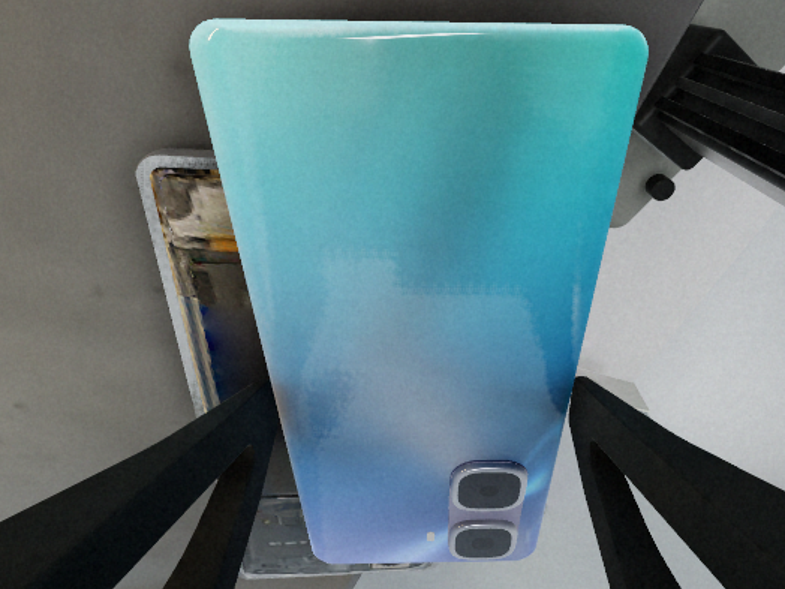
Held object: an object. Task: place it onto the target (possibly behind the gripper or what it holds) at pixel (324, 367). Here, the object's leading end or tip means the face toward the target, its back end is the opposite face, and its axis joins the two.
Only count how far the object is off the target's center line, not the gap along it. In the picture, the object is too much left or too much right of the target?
Too much right
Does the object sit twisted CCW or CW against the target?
It sits twisted 5° CCW.
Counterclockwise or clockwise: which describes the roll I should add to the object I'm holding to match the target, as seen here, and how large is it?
Clockwise, 5°.
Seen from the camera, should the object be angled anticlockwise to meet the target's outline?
No
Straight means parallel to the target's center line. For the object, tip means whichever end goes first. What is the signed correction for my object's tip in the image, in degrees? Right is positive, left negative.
-3°
